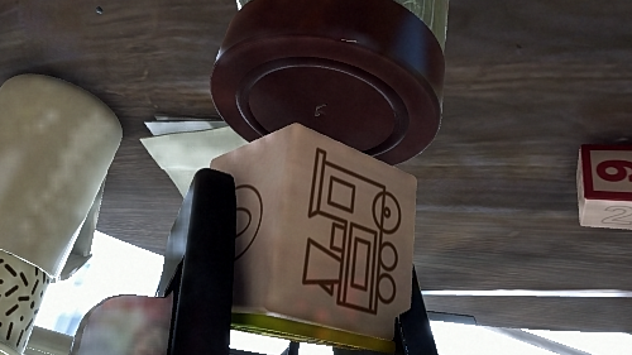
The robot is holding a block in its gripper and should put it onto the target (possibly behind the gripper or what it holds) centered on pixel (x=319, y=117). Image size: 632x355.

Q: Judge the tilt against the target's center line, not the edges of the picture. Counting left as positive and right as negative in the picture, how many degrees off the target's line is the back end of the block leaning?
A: -4.2°

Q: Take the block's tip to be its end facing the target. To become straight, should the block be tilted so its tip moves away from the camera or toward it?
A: It should be tilted so its tip moves away from the camera.

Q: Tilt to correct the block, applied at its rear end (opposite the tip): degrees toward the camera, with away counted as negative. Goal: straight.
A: 8.5°

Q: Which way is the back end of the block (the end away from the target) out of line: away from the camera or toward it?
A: Away from the camera

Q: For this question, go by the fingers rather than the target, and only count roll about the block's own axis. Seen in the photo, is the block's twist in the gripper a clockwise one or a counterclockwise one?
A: It's a clockwise twist.

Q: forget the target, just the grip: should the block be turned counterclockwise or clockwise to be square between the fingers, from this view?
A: counterclockwise

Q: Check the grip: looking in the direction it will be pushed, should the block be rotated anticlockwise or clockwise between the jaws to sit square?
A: It should be rotated anticlockwise between the jaws.

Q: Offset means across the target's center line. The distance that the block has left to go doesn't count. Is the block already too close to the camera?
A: No

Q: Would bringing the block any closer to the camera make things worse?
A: No

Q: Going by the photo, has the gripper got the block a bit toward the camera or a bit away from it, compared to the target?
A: A bit away from the camera, 2.7 mm.
